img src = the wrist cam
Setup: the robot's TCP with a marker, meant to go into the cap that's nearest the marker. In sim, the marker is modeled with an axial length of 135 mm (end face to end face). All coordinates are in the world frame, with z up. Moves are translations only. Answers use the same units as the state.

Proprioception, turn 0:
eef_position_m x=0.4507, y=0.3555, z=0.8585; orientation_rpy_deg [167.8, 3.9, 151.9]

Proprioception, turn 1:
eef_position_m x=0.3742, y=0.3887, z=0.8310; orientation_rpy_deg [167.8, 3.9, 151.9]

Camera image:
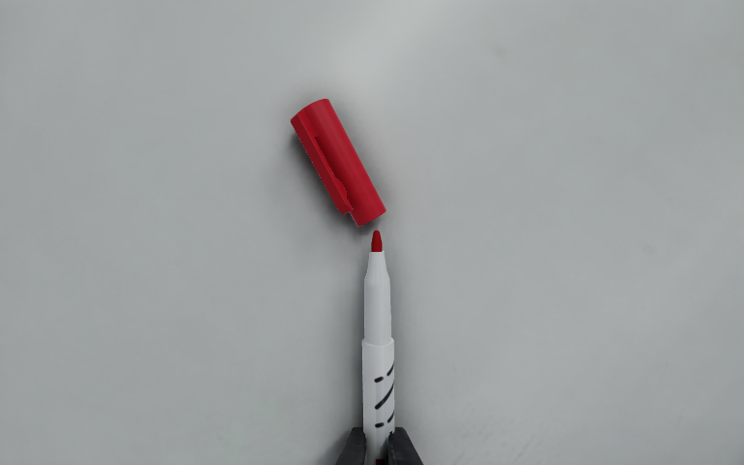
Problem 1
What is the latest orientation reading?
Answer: [167.8, 3.9, 151.9]
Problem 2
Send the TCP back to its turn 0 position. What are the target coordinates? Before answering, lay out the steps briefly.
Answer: Now at x=0.3742, y=0.3887, z=0.8310
Move by x=0.0765, y=-0.0332, z=0.0275
x: 0.3742 + 0.0765 = 0.4507
y: 0.3887 - 0.0332 = 0.3555
z: 0.8310 + 0.0275 = 0.8585
Answer: x=0.4507, y=0.3555, z=0.8585
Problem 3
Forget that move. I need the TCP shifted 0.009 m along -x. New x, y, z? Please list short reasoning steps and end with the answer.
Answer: Now at x=0.3742, y=0.3887, z=0.8310
Move by x=-0.0090, y=0.0000, z=0.0000
x: 0.3742 - 0.0090 = 0.3652
y: 0.3887 + 0.0000 = 0.3887
z: 0.8310 + 0.0000 = 0.8310
Answer: x=0.3652, y=0.3887, z=0.8310
